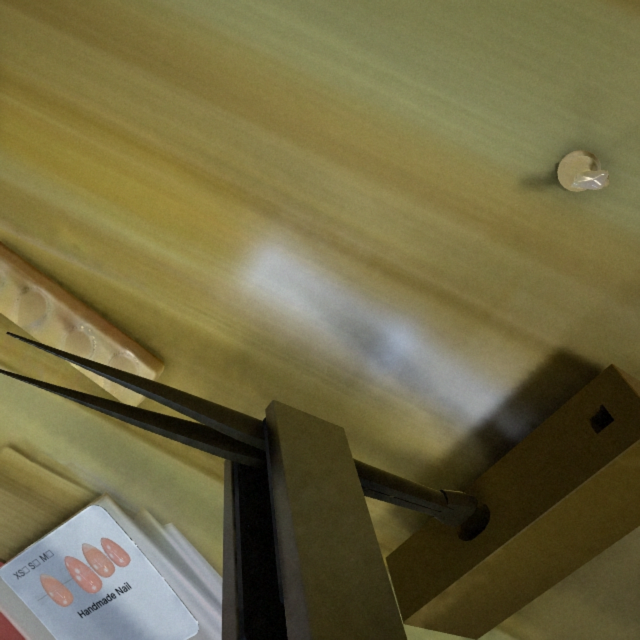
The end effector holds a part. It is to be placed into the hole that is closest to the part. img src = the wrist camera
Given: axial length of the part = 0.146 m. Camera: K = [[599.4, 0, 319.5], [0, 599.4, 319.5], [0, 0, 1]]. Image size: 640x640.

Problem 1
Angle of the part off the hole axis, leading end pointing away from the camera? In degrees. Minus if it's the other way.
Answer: -1
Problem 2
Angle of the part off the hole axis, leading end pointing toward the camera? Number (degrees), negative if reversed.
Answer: +1
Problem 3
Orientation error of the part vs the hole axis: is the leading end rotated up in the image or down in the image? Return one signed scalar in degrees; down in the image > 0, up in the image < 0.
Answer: 0
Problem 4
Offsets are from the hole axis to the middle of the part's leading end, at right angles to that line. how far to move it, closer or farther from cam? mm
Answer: closer, 2.5 mm
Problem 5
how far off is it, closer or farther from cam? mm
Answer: farther, 2.5 mm
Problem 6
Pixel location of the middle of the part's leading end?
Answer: (466, 512)
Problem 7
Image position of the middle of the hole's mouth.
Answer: (473, 522)
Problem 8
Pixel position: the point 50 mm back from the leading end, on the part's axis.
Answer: (346, 471)
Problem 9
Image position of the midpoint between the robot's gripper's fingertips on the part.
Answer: (284, 447)
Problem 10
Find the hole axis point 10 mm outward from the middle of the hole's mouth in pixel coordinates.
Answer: (451, 515)
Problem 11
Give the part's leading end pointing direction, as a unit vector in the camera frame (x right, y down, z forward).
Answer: [0.81, 0.39, 0.45]
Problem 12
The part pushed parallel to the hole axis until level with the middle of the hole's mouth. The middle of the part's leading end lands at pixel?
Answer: (469, 513)
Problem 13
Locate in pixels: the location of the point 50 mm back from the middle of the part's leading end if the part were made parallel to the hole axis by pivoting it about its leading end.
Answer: (347, 470)
